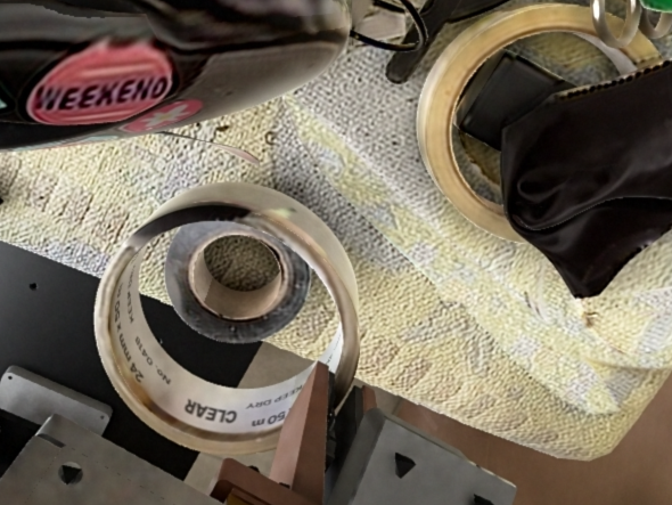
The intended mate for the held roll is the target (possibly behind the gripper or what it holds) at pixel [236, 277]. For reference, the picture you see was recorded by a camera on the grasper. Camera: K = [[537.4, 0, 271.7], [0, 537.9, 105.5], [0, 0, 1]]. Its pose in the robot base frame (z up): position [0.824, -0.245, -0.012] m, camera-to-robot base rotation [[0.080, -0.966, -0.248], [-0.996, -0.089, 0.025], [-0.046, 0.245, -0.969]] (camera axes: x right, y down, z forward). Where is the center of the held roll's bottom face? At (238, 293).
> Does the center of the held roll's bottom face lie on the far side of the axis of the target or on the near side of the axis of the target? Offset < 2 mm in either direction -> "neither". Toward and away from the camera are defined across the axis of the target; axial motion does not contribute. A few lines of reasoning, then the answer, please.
Leading end at (238, 293), target at (236, 277)
Gap along the axis ≈ 30.9 mm
Pushed straight on, it lands at (246, 253)
Its miss has a component of 24.7 px to the near side
Scale that way ≈ 1.96 px/mm
Offset = 24.7 / 1.96 = 12.6 mm
So: Near side
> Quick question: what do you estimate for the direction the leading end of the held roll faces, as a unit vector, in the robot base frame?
[-0.10, -0.08, -0.99]
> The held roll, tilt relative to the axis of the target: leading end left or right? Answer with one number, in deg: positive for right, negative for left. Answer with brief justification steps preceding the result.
Leading end at (238, 293)
20 mm back along its center line: (228, 320)
If it were straight, that would be at (232, 325)
The difference has a component of 5.1 px left
At about 2.77 px/mm, that's 5.1 / 2.77 = 1.8 mm
Its rear end leans asin(1.8 / 20) = 5° that way, so its leading end points right
So: +5
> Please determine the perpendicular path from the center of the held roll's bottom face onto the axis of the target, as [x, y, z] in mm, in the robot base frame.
[-12.3, 3.3, 0.0]
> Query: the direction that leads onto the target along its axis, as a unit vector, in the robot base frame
[0.00, 0.00, -1.00]
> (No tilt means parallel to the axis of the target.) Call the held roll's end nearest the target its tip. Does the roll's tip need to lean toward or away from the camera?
It needs to lean toward the camera.
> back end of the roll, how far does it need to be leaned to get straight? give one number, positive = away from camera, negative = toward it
+5°
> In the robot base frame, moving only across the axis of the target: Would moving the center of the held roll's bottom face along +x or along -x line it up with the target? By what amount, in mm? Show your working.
Move right ≈ -2.0 mm, along [-0.10, -0.99, 0.00]
Move to the far side ≈ 12.6 mm, along [-0.99, 0.10, 0.00]
x: -2.0 × -0.1 + 12.6 × -0.99 = -12.3 mm
So: -x, 12.3 mm
